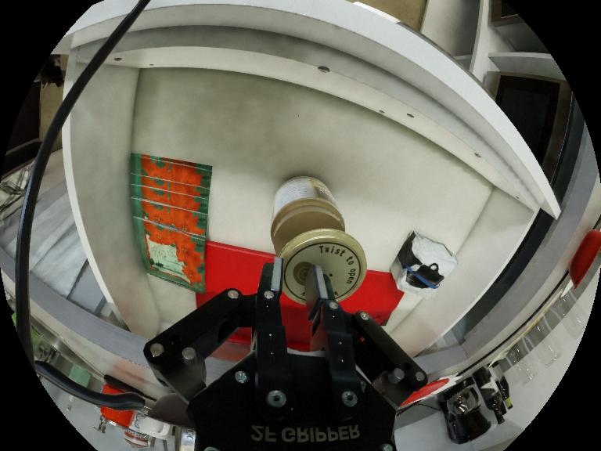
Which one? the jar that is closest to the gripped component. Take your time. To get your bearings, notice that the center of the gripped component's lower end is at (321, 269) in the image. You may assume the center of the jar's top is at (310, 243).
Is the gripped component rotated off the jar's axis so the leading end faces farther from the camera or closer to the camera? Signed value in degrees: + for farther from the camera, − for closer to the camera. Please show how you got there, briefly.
Leading end at (321, 269)
10 mm back along its center line: (323, 276)
If it were straight, that would be at (323, 277)
The difference has a component of 0.9 px closer to the camera
At about 0.89 px/mm, that's 0.9 / 0.89 = 1.0 mm
Its rear end leans asin(1.0 / 10) = 6° that way, so its leading end points farther from the camera
=> 6

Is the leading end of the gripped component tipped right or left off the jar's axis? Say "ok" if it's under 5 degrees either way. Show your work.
Leading end at (321, 269)
10 mm back along its center line: (323, 276)
If it were straight, that would be at (323, 277)
The difference has a component of 0.0 px right
At about 1.31 px/mm, that's 0.0 / 1.31 = 0.0 mm
Its rear end leans asin(0.0 / 10) = 0° that way
=> ok

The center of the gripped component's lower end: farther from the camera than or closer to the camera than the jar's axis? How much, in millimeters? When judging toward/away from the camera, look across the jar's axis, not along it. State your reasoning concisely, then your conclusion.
Leading end at (321, 269), jar at (310, 243)
Gap along the axis ≈ 30.1 mm
Pushed straight on, it lands at (316, 246)
Its miss has a component of 3.9 px farther from the camera
Scale that way ≈ 0.87 px/mm
Offset = 3.9 / 0.87 = 4.5 mm
=> 4.5 mm farther

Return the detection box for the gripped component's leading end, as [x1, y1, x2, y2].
[275, 228, 365, 300]

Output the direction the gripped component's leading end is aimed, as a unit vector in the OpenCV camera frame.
[-0.05, -0.43, 0.90]
